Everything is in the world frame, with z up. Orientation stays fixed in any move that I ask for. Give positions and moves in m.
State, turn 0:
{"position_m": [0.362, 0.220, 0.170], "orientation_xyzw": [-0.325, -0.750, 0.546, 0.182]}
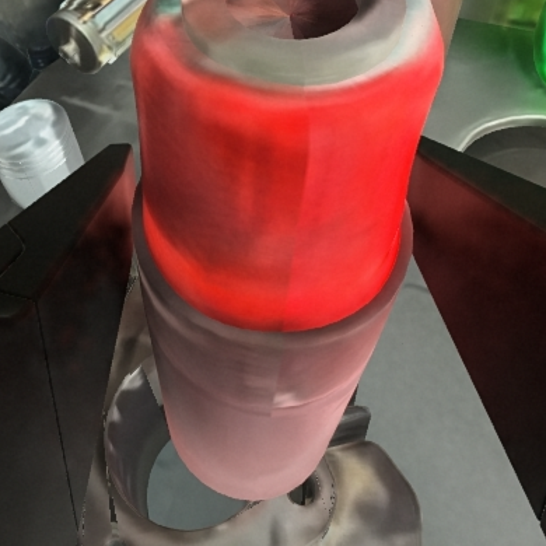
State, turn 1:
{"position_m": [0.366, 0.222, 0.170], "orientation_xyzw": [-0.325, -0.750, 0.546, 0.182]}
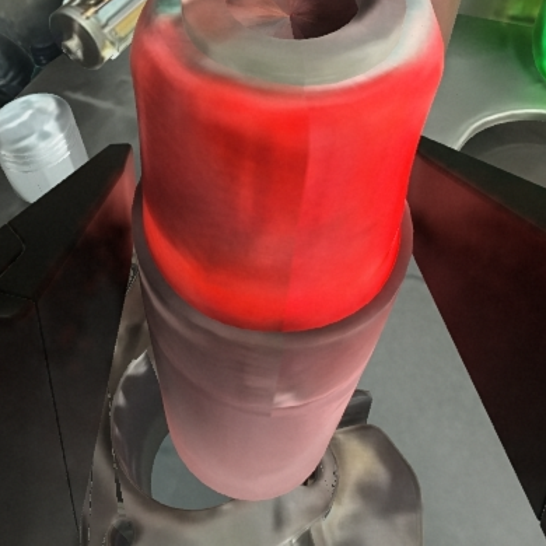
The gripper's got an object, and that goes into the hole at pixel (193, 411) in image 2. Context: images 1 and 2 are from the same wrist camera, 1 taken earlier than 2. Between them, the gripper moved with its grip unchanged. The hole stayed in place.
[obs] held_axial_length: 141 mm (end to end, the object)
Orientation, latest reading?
[-0.325, -0.750, 0.546, 0.182]

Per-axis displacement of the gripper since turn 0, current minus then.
[0.004, 0.002, 0.000]

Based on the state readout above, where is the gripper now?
[0.366, 0.222, 0.170]
